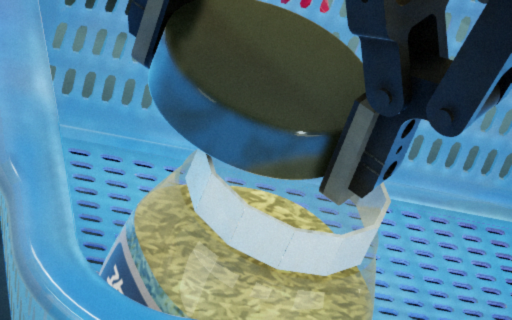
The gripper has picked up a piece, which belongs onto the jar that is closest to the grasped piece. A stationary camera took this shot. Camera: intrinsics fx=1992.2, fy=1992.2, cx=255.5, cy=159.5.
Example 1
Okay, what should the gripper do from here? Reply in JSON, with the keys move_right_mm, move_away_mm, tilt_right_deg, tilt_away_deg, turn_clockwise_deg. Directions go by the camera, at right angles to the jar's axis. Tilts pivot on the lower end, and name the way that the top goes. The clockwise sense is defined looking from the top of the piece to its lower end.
{"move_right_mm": 19.0, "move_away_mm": -13.5, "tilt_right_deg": 0, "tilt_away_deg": 1, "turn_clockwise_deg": 0}
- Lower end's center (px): (252, 109)
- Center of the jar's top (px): (297, 170)
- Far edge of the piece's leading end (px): (277, 58)
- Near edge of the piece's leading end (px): (225, 165)
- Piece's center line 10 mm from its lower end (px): (264, 82)
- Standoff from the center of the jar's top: 4.3 mm
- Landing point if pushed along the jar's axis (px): (247, 121)
